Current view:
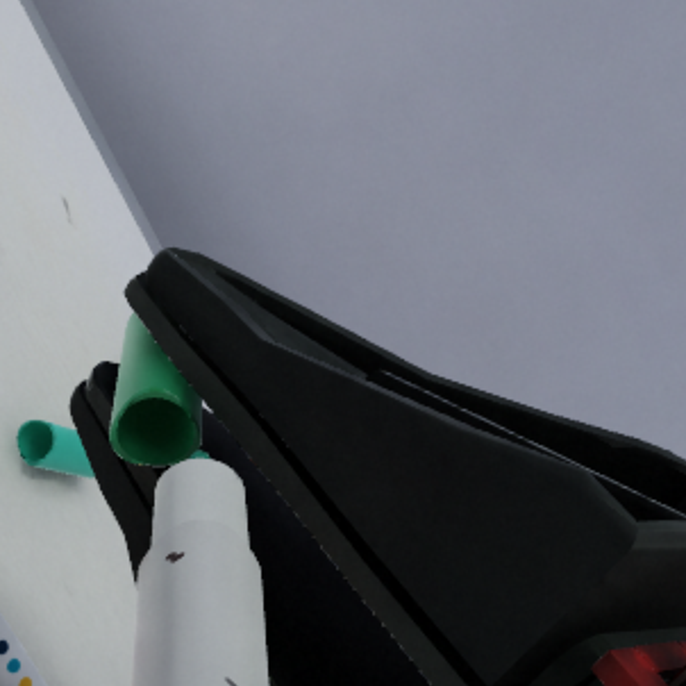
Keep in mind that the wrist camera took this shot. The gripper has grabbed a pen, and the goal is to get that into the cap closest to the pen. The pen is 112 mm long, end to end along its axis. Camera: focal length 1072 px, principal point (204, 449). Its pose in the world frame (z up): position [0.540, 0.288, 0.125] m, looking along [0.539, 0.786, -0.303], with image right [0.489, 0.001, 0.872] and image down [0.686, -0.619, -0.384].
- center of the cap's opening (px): (155, 432)
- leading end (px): (199, 453)
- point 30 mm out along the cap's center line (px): (144, 578)
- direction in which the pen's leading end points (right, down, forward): [-0.01, -0.60, 0.80]
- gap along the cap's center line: 19 mm
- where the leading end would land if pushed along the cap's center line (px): (200, 371)
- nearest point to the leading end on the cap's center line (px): (148, 519)
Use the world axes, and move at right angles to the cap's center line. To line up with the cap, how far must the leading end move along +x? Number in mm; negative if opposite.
5
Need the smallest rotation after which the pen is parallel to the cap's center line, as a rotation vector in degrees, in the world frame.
[-2, 0, -4]
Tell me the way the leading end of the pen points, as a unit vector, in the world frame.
[0.02, 1.00, -0.02]
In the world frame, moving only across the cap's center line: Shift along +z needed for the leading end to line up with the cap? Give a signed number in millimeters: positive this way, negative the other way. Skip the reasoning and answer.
-9
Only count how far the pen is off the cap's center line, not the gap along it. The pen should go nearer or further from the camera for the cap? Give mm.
Further, 9 mm.
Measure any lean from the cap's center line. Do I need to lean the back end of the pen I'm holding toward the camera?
Yes.
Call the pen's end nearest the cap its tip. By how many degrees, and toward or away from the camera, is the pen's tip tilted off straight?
5 degrees, toward the camera.
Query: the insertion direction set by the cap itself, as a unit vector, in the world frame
[0.10, 0.99, -0.05]
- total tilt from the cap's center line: 5°
